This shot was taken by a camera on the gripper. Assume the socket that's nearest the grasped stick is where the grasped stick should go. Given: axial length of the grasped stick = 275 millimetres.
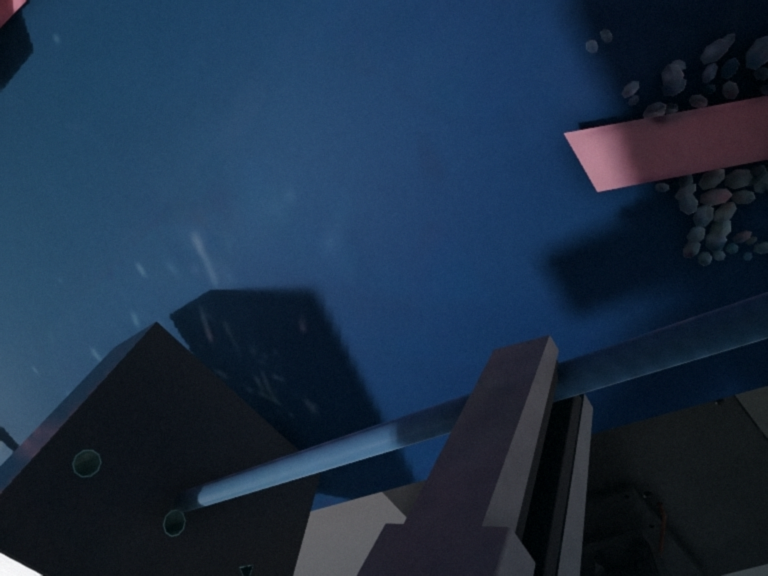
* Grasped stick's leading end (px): [183, 501]
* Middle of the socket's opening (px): [174, 522]
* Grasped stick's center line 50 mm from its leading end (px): [276, 472]
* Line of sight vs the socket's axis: 35°
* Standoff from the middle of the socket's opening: 3 mm
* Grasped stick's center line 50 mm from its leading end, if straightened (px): [285, 467]
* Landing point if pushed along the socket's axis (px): [178, 503]
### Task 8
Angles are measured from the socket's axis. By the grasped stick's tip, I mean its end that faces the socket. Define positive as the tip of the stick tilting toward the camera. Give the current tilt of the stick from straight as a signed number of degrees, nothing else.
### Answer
-5
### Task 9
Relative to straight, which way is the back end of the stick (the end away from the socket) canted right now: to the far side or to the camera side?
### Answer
Camera side
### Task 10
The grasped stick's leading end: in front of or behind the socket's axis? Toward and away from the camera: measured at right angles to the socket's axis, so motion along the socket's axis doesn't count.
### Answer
Behind
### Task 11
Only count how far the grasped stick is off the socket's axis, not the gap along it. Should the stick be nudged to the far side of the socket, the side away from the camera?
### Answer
No
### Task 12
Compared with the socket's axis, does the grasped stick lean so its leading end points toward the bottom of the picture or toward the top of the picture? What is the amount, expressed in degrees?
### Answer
Up, 1°
